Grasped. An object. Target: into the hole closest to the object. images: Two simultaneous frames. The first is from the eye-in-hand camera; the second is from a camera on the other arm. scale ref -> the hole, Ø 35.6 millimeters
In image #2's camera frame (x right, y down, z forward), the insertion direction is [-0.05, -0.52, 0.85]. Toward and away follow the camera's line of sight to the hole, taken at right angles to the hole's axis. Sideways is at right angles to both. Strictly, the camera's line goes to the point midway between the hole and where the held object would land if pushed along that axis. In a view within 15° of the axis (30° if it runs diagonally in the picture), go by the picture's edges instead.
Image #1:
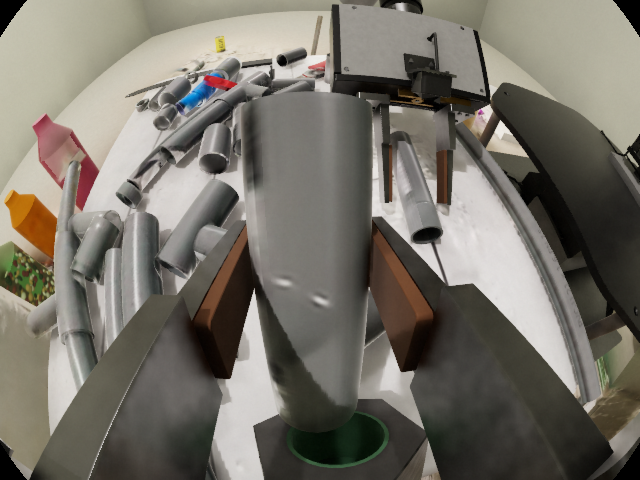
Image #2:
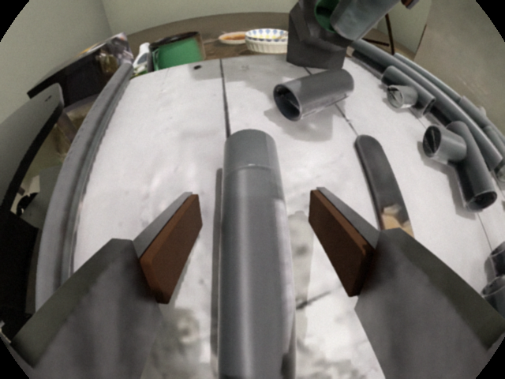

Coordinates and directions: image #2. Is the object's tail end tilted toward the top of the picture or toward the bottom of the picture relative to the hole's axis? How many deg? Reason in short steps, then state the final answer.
Leading end at (347, 25)
30 mm back along its center line: (362, 6)
If it were straight, that would be at (365, 18)
The difference has a component of 13.0 px toward the top of the picture
At about 1.3 px/mm, that's 13.0 / 1.3 = 10.0 mm
Its tail end leans asin(10.0 / 30) = 19° that way, so its leading end points toward the bottom of the picture
Answer: 19° up

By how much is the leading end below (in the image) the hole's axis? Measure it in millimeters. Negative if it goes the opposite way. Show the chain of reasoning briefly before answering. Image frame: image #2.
Leading end at (347, 25), hole at (334, 14)
Gap along the axis ≈ 10.5 mm
Pushed straight in, it lands at (342, 27)
Its miss has a component of 14.9 px toward the bottom of the picture
Scale that way ≈ 1.07 px/mm
Offset = 14.9 / 1.07 = 13.9 mm
Answer: 13.9
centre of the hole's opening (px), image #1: (337, 434)
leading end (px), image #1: (316, 399)
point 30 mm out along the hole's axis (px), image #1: (335, 368)
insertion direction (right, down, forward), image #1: [0.04, 1.00, -0.09]
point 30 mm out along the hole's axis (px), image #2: (350, 6)
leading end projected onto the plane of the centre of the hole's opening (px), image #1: (317, 420)
